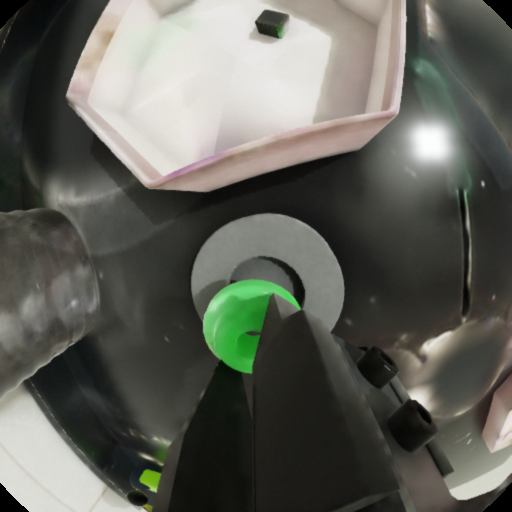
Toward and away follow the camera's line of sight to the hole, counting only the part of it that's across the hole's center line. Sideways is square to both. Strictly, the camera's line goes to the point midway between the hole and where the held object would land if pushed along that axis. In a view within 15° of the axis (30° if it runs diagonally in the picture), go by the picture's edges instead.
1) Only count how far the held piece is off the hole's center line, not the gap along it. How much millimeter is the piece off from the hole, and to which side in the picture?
1 mm to the right
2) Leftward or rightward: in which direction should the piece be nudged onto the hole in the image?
Leftward
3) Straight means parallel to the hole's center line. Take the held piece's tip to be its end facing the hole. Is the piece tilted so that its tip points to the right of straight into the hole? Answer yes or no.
no
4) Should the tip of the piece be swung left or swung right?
It should be swung right.
